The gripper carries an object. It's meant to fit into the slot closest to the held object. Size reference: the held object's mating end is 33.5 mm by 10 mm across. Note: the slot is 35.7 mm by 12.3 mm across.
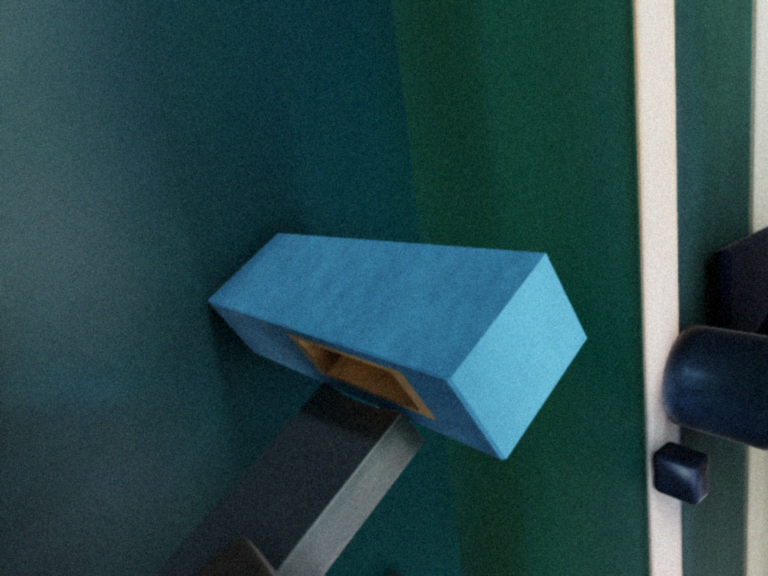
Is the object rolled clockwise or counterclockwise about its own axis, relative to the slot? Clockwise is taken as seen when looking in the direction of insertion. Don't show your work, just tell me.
Counterclockwise
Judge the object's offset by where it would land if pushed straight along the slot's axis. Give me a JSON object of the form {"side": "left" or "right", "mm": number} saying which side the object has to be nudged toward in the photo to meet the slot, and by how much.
{"side": "left", "mm": 8}
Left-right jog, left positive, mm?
8 mm
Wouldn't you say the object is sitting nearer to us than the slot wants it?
No
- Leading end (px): (371, 408)
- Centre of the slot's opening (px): (353, 372)
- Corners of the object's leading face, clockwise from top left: (323, 380), (402, 412), (426, 441), (346, 405)
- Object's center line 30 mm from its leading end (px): (284, 514)
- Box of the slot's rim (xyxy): [297, 339, 420, 411]
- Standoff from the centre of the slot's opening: 1 mm
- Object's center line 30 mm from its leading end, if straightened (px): (284, 514)
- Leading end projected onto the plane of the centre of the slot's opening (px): (374, 404)
